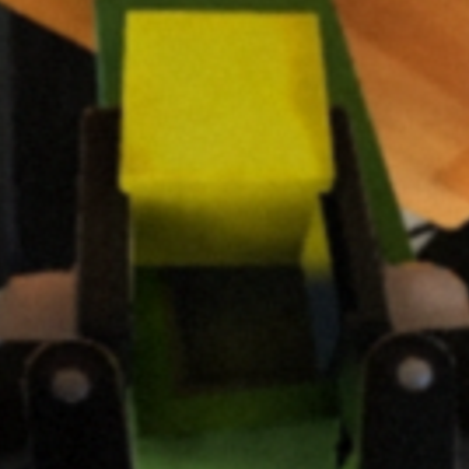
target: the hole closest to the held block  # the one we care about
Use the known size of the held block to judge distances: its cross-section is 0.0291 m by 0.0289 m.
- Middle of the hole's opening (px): (276, 282)
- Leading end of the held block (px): (215, 187)
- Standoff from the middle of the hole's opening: 4.5 mm
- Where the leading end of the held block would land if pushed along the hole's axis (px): (214, 203)
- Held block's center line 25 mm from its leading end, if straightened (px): (224, 85)
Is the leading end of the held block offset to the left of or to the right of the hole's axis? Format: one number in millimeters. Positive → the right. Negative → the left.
-12.0
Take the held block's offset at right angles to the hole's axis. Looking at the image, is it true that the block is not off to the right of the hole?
Yes
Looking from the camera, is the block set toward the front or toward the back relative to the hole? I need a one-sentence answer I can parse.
It is set toward the back.
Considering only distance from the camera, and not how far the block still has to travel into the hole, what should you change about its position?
Move it closer to the camera
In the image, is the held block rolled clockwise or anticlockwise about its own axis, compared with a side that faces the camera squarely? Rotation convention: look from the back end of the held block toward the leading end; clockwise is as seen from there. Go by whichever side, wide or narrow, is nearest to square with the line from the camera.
Anticlockwise
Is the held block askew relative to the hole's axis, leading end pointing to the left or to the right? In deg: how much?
Left, 0.8°
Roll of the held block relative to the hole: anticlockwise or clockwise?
Clockwise
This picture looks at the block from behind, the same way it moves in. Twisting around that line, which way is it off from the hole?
Clockwise.
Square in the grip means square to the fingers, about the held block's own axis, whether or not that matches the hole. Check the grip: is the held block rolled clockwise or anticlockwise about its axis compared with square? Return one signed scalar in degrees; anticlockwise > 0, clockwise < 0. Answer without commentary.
-0.1
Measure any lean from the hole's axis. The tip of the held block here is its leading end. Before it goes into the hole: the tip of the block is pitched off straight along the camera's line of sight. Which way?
Away from the lens
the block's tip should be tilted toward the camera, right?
yes
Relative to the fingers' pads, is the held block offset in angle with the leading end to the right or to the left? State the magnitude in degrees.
Right, 0.1°
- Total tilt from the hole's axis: 8.7°
